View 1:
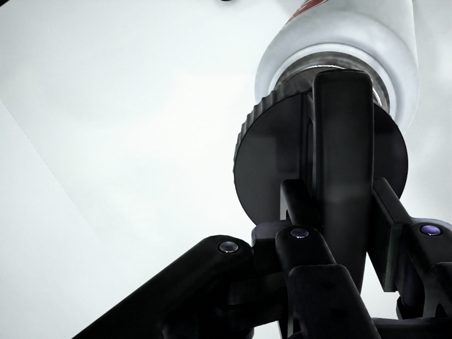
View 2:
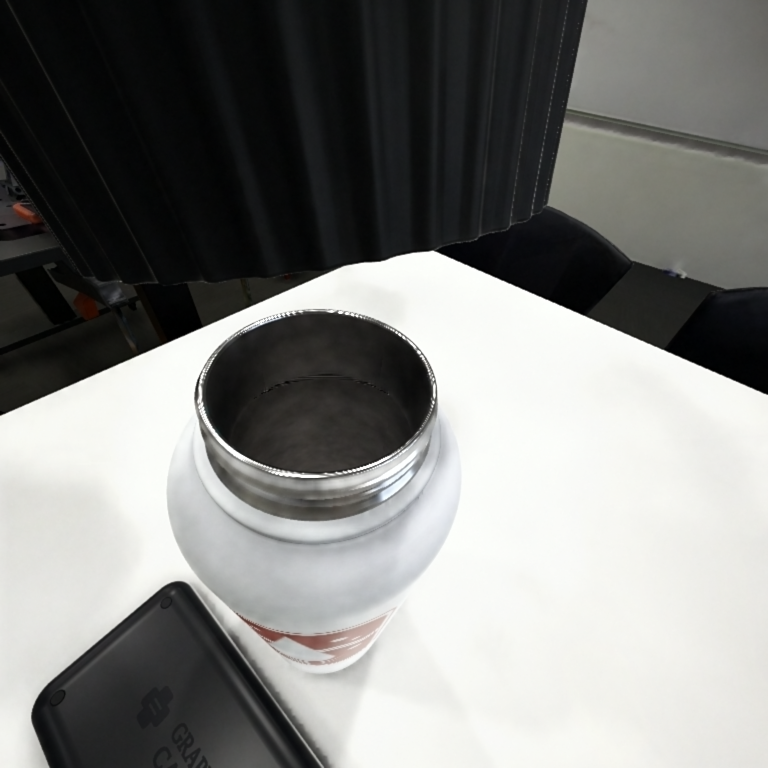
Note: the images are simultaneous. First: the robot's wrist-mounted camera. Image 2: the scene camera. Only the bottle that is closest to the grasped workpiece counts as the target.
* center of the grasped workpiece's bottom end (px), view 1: x=312, y=154
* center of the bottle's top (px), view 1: x=324, y=120
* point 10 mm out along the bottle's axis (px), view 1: x=321, y=128
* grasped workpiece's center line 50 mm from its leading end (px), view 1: x=332, y=207
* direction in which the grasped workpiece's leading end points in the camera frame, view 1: [0.03, -0.39, 0.92]
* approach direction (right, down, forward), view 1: [0.29, -0.48, 0.83]
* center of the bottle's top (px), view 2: x=324, y=372
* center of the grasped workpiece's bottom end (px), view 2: x=323, y=218
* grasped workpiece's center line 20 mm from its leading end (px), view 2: x=292, y=52
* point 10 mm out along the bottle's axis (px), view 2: x=323, y=341
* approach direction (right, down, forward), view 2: [-0.12, 0.69, 0.71]
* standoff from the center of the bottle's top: 36.5 mm
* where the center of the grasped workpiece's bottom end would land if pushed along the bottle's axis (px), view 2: x=325, y=373
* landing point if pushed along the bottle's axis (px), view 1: x=323, y=121
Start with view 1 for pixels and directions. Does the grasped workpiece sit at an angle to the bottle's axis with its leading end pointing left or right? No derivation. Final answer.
left
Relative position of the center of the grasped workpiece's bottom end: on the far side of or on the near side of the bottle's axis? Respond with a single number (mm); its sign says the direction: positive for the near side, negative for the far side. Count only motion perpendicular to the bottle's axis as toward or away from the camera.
-0.3
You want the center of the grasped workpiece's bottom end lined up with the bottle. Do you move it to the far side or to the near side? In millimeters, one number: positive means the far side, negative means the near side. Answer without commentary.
-0.3
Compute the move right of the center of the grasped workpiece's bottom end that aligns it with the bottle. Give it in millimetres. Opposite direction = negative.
0.2
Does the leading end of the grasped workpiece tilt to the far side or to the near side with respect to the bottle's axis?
far side
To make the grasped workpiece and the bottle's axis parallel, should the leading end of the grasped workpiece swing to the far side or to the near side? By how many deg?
near side, 10°
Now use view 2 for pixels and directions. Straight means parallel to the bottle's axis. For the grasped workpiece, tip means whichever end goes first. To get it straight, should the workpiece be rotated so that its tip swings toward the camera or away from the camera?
Away from the camera
